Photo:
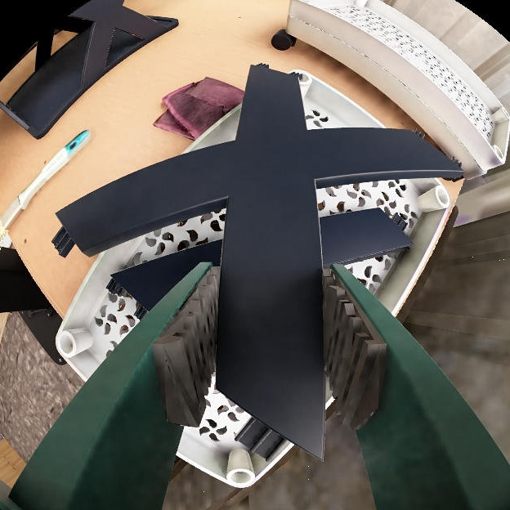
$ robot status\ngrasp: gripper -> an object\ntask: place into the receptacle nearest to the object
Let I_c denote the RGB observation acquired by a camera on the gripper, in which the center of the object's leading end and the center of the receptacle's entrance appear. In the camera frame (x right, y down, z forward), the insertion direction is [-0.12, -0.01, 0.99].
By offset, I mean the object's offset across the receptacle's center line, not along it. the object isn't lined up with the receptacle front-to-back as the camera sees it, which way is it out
back, away from the camera
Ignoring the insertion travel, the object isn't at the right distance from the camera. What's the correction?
Bring it closer to the camera.
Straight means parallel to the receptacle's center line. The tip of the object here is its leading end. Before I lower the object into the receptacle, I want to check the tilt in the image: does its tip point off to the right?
Yes
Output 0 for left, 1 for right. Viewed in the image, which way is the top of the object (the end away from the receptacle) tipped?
0
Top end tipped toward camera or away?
away
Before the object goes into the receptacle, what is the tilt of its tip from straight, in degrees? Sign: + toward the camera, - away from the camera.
+11.9°
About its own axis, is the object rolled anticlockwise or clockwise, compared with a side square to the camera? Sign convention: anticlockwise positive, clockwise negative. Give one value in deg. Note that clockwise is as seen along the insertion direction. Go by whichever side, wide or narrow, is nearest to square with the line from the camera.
-35.9
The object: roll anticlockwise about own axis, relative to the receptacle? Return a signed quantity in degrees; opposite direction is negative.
+0.3
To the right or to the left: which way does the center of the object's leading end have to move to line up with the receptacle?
Right
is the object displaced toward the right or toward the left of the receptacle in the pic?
toward the left
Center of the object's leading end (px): (271, 169)
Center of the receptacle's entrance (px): (272, 252)
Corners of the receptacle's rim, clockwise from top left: (298, 70), (451, 197), (243, 487), (55, 344)
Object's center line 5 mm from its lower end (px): (271, 160)
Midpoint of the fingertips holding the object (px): (271, 298)
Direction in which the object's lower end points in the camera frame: [-0.03, 0.24, 0.97]
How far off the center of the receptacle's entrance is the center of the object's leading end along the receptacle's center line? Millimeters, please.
Unclear when looking along the axis: about 32 to 46 mm. A side view would settle it.
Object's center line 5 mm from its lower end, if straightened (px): (272, 163)
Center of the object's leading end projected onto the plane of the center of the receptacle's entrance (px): (263, 204)
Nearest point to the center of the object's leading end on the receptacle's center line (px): (285, 234)
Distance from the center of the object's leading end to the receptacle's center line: 29.6 mm
